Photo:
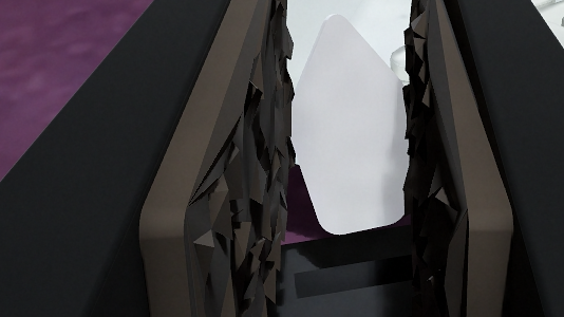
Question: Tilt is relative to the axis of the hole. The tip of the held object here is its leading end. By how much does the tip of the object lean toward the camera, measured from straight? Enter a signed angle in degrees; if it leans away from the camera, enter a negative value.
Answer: 6°
